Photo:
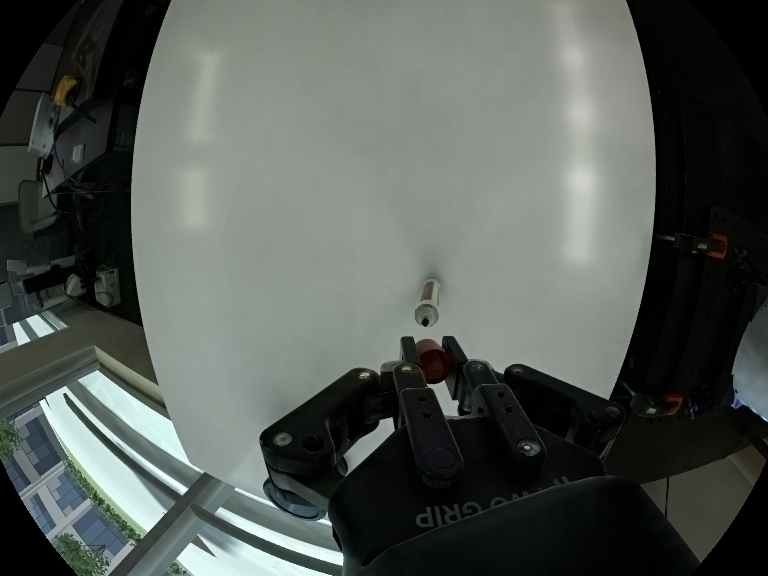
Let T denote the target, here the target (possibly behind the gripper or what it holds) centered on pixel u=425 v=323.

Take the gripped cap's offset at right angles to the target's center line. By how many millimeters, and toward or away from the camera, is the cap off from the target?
10.4 mm away from the camera.
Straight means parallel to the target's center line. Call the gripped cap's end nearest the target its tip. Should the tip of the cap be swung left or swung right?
It should be swung right.
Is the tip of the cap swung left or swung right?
It's swung left.
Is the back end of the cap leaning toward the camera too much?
Yes
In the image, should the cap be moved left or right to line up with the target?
Left
